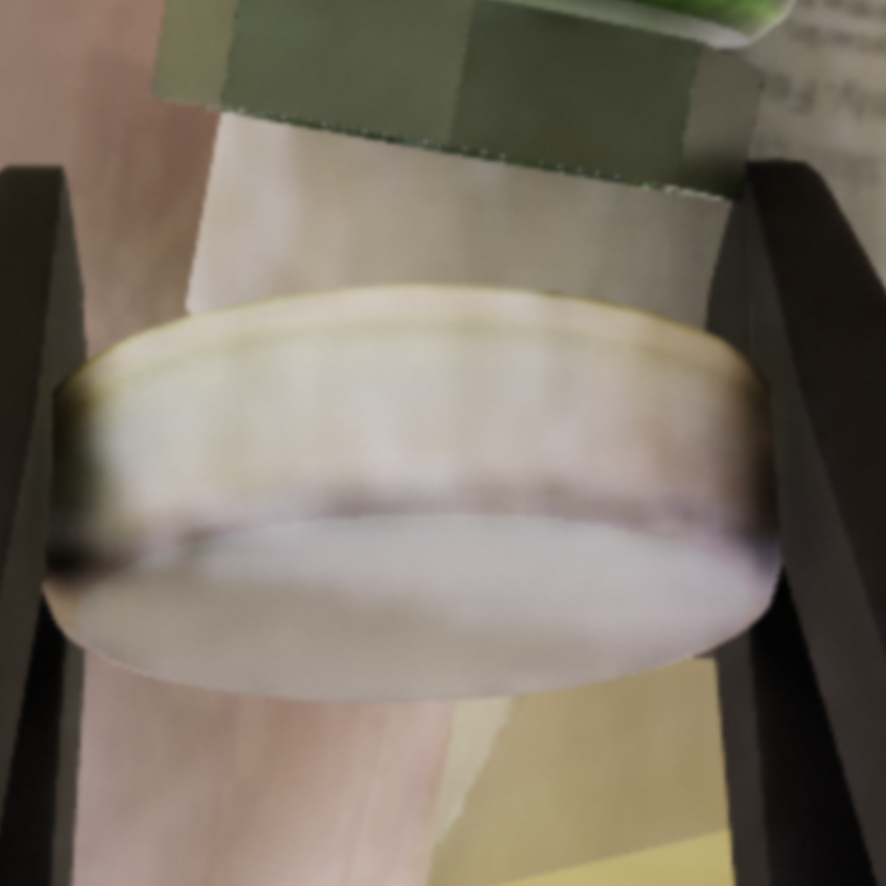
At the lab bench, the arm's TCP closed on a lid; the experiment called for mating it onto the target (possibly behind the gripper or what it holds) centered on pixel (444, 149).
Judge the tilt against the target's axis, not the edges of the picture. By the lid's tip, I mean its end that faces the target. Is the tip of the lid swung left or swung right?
It's swung left.

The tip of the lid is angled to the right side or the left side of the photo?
It is angled to the left side.

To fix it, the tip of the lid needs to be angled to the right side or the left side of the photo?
It needs to be angled to the right side.

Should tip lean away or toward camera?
toward
